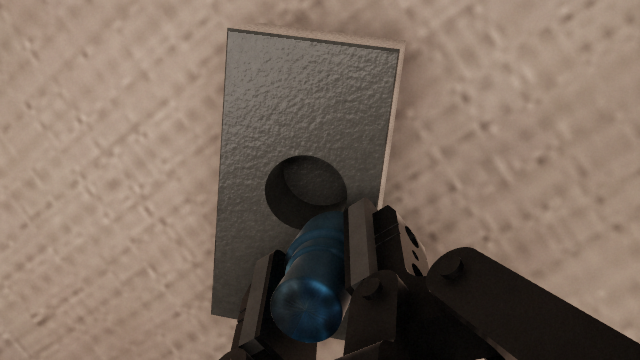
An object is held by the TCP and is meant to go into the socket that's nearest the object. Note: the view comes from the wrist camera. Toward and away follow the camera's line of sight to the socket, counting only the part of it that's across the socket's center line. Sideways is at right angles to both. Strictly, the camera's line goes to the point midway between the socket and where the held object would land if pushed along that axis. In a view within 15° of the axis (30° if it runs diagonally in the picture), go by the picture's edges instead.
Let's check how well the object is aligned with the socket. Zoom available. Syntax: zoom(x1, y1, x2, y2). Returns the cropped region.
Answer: zoom(240, 110, 490, 360)
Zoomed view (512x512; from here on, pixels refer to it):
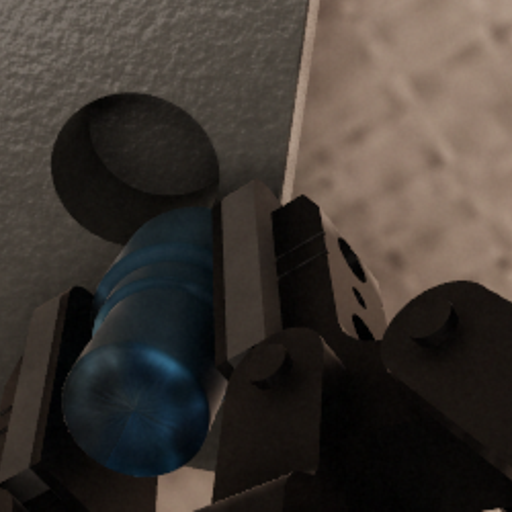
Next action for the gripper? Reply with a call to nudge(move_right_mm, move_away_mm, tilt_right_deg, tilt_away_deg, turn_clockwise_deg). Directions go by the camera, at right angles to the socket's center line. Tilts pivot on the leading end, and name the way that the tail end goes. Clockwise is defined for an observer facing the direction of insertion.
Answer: nudge(-16.8, -5.9, 1, 1, 0)
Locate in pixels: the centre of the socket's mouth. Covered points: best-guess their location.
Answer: (134, 171)
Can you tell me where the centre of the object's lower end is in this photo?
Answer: (202, 282)
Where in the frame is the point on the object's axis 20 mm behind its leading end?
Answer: (177, 337)
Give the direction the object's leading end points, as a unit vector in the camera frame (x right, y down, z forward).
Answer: [0.19, -0.26, 0.95]
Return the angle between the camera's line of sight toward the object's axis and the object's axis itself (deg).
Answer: 23
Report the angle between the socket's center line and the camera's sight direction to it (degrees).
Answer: 22
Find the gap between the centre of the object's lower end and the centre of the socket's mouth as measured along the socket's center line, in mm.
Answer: 11
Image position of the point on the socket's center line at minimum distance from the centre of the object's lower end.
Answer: (118, 195)
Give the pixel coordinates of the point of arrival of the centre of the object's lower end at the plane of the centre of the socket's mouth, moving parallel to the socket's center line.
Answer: (214, 253)
